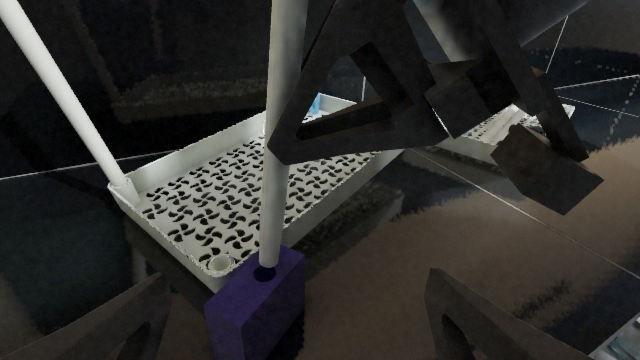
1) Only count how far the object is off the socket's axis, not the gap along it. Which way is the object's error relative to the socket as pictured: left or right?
Right
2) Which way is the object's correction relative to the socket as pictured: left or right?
Left
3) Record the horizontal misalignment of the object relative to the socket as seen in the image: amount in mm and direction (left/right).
3 mm right
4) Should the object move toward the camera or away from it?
toward
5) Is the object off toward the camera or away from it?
away
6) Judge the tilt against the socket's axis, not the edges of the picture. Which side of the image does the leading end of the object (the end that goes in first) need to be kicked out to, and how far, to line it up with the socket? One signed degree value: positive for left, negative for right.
-6°
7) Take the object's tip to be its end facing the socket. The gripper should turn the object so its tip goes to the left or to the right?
So the tip goes to the right.
